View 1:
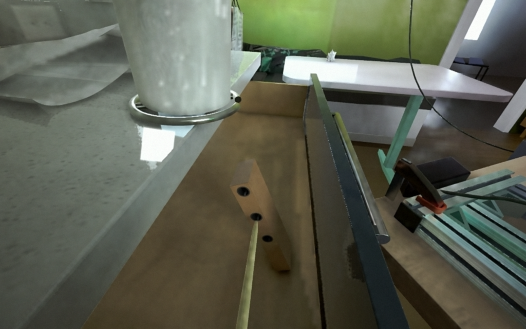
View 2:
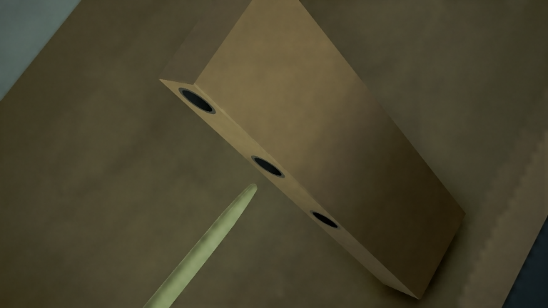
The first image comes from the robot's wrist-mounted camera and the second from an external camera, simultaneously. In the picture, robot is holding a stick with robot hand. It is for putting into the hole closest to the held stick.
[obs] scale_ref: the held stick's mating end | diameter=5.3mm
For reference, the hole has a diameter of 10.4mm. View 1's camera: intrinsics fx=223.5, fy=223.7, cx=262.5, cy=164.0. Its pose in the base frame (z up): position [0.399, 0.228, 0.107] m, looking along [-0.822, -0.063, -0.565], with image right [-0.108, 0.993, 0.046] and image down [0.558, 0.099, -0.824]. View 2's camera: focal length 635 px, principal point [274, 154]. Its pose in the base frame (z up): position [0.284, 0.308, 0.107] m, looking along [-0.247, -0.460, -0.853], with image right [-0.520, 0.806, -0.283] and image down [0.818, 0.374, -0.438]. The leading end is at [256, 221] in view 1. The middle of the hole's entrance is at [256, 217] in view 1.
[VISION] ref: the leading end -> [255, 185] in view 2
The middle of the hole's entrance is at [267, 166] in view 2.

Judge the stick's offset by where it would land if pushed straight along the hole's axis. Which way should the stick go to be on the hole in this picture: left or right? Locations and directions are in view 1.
left
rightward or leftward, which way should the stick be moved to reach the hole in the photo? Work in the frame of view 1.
leftward
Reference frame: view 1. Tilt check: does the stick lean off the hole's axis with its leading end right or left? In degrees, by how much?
left, 1°
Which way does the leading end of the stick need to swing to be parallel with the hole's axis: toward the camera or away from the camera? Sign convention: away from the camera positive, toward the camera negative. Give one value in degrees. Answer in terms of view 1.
-18
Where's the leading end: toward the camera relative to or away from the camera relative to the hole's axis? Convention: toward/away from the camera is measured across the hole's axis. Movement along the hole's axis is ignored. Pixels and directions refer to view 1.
toward
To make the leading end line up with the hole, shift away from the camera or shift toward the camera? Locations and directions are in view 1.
away
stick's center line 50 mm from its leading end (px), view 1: [251, 254]
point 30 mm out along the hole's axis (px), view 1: [252, 240]
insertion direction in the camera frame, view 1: [0.11, -0.56, 0.82]
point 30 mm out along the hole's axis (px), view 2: [218, 244]
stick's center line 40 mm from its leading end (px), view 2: [177, 280]
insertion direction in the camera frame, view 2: [0.52, -0.82, 0.25]
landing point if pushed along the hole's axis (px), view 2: [268, 164]
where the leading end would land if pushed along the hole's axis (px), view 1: [257, 215]
